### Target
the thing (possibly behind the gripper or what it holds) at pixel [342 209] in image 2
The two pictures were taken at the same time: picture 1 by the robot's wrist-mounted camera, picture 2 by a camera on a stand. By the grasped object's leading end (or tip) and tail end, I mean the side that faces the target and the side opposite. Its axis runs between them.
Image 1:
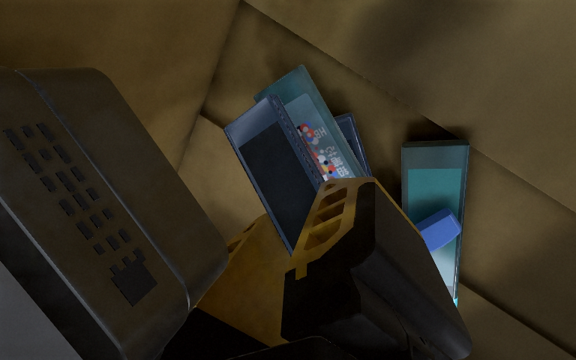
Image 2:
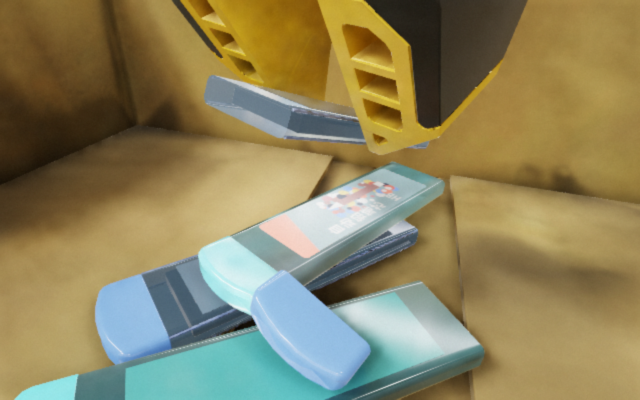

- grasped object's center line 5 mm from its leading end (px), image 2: (346,119)
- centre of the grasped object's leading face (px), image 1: (303,204)
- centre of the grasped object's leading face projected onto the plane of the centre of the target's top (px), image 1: (318,176)
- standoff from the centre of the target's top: 28.7 mm
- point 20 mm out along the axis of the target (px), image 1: (321,196)

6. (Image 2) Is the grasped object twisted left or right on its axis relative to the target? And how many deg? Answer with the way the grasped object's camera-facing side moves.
right, 4 degrees

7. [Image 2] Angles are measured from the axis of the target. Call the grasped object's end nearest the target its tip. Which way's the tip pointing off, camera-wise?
Toward the camera.

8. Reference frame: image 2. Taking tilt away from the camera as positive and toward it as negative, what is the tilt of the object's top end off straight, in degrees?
+12°
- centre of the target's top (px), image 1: (330,177)
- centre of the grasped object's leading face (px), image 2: (342,132)
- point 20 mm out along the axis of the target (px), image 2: (347,161)

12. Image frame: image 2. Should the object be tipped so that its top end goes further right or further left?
left

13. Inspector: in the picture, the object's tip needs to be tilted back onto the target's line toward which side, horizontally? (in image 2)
Right

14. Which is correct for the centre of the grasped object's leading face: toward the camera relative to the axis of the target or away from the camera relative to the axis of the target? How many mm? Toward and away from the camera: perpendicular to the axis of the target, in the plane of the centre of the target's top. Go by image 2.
away, 5.8 mm

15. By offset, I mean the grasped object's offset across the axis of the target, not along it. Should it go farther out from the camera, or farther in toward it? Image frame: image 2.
Farther in toward the camera, 5.8 mm.
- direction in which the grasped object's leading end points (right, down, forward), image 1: [0.42, -0.17, 0.89]
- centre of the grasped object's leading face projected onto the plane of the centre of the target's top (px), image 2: (335,200)

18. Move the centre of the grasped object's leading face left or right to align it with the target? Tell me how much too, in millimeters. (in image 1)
right, 5.7 mm

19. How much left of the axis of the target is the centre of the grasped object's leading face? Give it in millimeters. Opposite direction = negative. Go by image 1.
5.7
